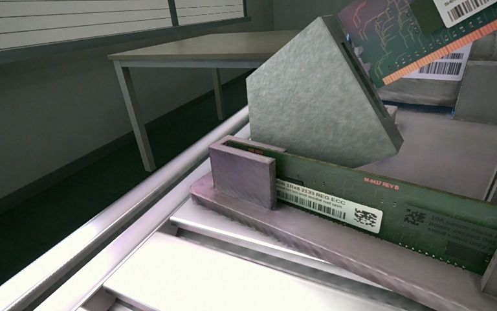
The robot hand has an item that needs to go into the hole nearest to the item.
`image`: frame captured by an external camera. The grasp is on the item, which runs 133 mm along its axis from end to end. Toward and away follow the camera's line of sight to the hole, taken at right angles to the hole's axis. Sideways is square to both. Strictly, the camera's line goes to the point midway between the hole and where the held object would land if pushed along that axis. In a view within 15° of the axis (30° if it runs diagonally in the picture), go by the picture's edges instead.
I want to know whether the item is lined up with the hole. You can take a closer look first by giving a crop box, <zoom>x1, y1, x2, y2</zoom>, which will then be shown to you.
<zoom>280, 0, 470, 190</zoom>
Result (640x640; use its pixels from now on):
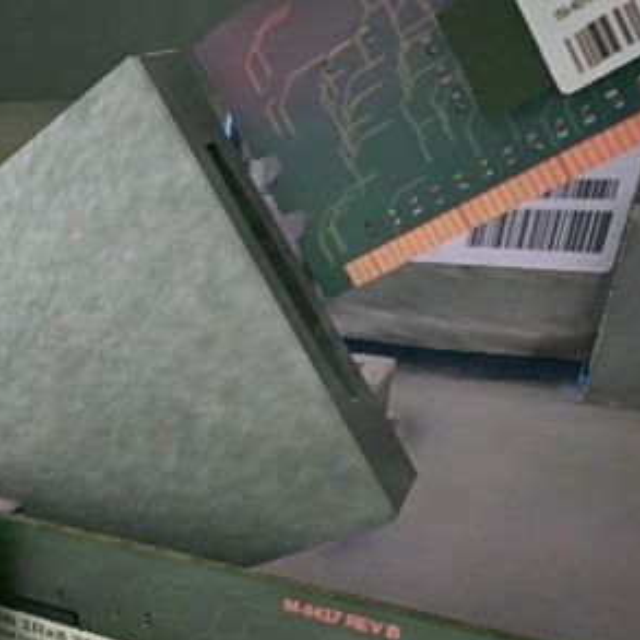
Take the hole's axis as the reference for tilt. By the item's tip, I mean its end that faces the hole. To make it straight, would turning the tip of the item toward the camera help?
No
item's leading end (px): (261, 174)
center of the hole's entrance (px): (284, 272)
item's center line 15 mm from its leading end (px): (409, 84)
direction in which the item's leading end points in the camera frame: [-0.72, 0.36, 0.60]
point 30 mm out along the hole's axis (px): (604, 93)
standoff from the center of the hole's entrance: 3.0 mm
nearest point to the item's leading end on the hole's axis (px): (309, 258)
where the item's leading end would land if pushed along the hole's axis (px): (237, 191)
